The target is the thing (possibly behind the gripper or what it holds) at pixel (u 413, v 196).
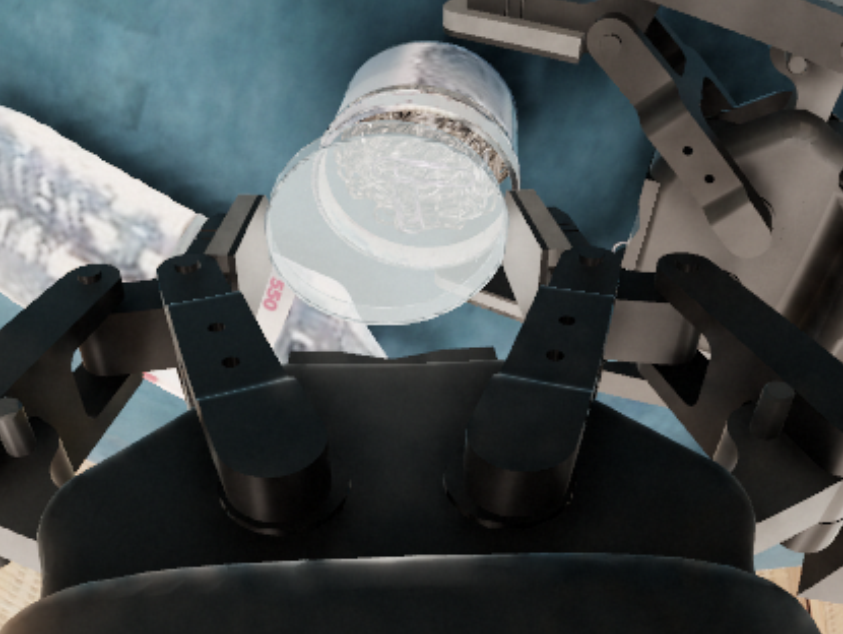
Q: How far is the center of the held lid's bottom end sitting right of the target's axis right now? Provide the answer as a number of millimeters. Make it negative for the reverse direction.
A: -5
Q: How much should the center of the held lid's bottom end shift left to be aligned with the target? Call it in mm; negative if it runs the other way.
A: -5
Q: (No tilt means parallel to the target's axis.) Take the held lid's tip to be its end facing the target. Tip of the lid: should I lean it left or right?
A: Right.
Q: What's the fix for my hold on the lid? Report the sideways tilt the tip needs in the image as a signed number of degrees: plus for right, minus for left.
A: 10°
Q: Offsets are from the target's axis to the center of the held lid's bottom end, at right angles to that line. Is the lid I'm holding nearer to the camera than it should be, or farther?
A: It's farther than it should be.
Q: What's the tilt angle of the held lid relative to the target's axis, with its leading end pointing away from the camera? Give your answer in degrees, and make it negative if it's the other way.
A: +6
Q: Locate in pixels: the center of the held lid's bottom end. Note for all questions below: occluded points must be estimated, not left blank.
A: [386, 224]
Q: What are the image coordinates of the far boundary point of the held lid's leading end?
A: [369, 306]
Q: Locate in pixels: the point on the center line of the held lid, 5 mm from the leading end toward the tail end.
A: [386, 236]
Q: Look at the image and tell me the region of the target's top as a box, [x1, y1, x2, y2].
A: [312, 104, 519, 270]
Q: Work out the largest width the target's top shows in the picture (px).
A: 209
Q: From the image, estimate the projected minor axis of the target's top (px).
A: 163
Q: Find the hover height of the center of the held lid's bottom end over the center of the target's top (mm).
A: 12
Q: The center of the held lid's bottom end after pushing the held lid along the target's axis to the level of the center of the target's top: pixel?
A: [393, 196]
